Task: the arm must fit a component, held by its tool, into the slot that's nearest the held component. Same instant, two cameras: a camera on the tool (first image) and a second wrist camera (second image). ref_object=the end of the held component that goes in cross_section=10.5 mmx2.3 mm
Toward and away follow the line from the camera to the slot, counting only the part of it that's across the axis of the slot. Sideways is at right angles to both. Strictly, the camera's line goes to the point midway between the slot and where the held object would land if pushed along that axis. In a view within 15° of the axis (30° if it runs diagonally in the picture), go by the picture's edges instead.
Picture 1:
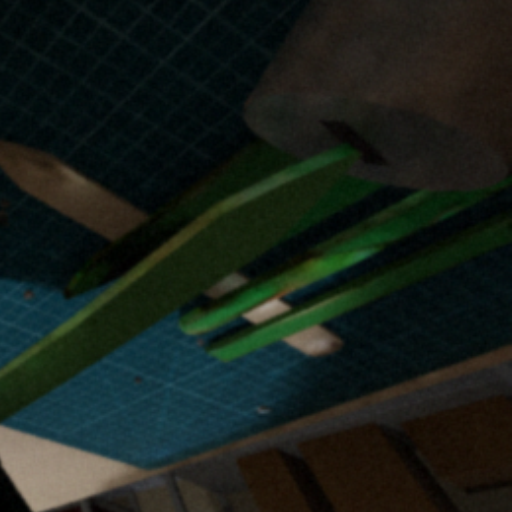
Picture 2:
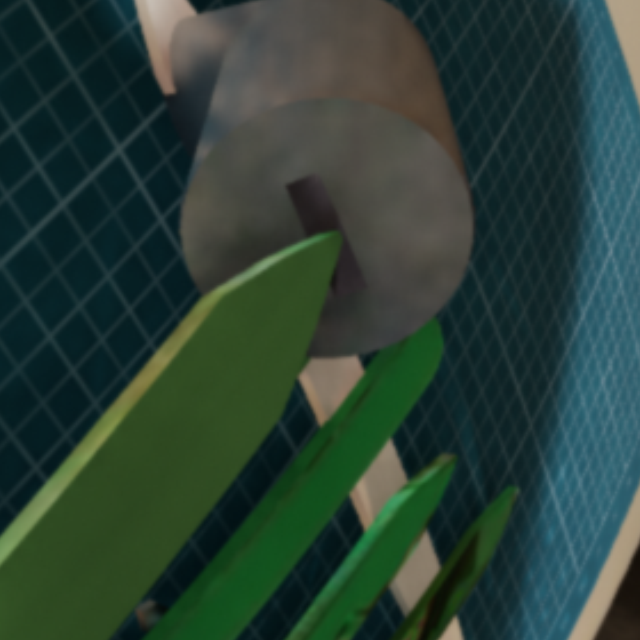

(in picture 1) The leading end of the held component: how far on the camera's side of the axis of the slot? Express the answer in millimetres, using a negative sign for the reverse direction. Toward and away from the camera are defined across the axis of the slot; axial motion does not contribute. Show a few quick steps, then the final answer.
Picture 1: leading end at (354, 148), slot at (354, 143)
Picture 2: leading end at (331, 236), slot at (327, 237)
Let g be the gap along the axis, d the offset away from picture 1's camera, and s the offset to the right in picture 1
s ≈ 0.2 mm
In picture 1 it looks 0.5 mm out along the axis: 0.94 g + 0.35 d = 0.5
In picture 2 it looks -0.1 mm out along the axis: 0.49 g + 0.86 d + 0.16 s = -0.1
Solving: g = 0.7 mm, d = -0.6 mm
=> +0.6

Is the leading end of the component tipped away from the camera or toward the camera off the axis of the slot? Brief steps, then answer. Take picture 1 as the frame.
If it were straight, the component would be seen about 70° from end-on
It's seen about 85° from end-on
Its rear end leans 85 - 70 = 15° away from the camera, so its leading end points toward the camera
=> Toward

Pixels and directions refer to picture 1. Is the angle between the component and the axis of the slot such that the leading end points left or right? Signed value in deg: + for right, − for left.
+22

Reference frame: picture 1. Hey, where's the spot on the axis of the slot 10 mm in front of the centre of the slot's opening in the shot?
(306, 216)

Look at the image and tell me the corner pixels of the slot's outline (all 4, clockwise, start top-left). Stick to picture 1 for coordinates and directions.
(315, 119), (345, 121), (393, 166), (363, 162)

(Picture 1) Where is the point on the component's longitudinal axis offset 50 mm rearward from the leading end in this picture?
(48, 358)

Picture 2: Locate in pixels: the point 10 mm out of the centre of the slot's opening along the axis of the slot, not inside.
(324, 306)

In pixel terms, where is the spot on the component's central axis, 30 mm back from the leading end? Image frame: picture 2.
(107, 515)

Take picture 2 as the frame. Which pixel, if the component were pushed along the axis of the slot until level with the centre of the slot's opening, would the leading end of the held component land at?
(331, 231)

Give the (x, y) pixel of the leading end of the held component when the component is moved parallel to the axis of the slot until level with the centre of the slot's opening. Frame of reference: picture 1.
(358, 142)

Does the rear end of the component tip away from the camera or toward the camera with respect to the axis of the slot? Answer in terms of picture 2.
Away

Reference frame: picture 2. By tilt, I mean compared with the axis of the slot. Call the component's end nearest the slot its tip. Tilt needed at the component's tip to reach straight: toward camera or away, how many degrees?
Away, 11°

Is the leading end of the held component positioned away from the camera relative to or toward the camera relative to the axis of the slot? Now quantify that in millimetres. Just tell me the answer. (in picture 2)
Toward, 0.6 mm
